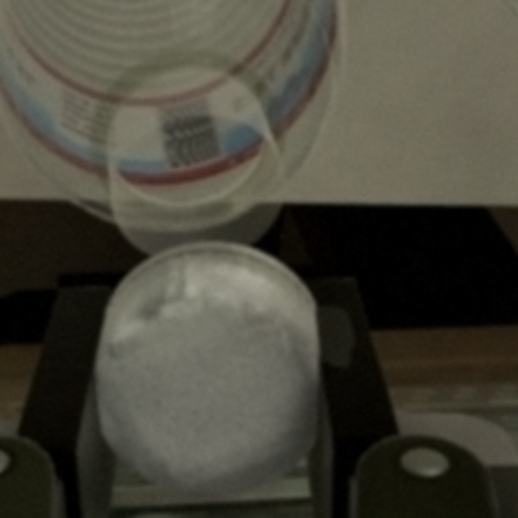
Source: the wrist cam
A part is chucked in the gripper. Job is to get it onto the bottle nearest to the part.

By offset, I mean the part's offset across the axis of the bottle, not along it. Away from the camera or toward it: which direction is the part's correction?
Toward the camera.

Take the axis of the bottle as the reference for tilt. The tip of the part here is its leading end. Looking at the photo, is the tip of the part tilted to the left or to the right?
To the right.

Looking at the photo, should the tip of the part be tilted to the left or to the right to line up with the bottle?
To the left.

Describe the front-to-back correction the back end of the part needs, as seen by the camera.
Leaning away from the camera

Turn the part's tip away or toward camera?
toward

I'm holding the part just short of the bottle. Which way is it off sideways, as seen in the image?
Left.

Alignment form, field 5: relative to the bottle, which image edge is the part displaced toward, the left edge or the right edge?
Left edge

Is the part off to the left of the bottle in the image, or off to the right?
It's off to the left.
